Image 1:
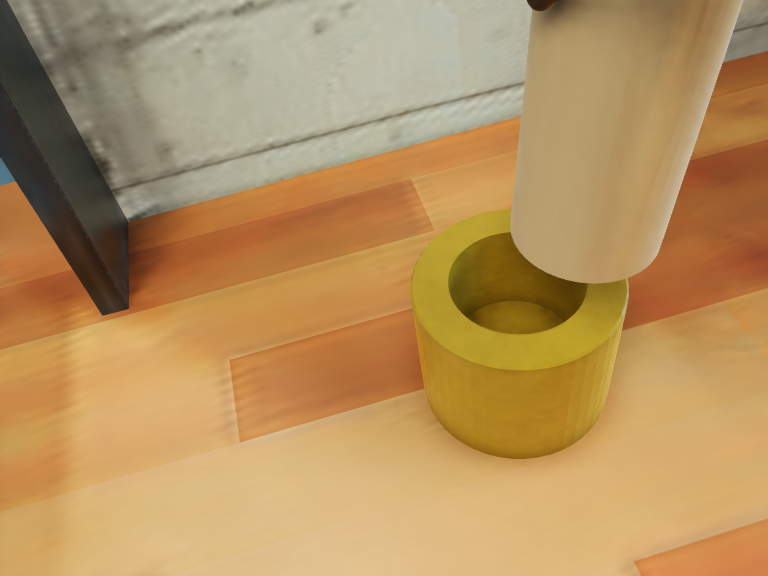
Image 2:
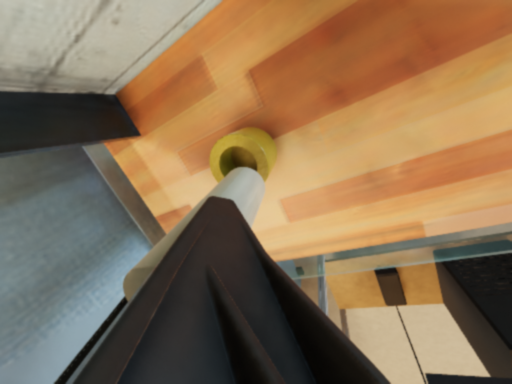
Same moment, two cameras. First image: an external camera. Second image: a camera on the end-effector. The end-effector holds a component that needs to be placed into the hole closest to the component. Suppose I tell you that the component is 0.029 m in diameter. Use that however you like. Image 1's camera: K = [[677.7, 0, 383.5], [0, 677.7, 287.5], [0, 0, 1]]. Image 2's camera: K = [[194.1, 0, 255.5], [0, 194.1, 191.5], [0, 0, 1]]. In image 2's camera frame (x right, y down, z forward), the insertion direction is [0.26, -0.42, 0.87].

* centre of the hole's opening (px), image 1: (516, 279)
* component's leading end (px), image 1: (584, 230)
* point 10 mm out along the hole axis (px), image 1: (517, 250)
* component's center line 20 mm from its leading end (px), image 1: (601, 148)
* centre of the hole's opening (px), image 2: (237, 166)
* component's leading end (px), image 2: (244, 186)
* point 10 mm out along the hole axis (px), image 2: (233, 170)
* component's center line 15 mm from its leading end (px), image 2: (238, 196)
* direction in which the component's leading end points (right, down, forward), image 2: [0.20, -0.41, 0.89]
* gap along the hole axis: 23.4 mm
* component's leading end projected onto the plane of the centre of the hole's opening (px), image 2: (253, 175)
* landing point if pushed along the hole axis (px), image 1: (574, 305)
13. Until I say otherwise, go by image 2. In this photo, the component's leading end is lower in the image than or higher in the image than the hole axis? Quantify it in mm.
6.5 mm lower
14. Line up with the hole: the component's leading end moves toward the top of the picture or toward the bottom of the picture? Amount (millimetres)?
6.5 mm up
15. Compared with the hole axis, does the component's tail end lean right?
yes
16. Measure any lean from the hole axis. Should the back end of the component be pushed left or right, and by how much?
Left, 3°
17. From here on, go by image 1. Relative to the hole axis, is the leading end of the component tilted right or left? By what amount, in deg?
3° left
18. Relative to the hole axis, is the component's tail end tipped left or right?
right
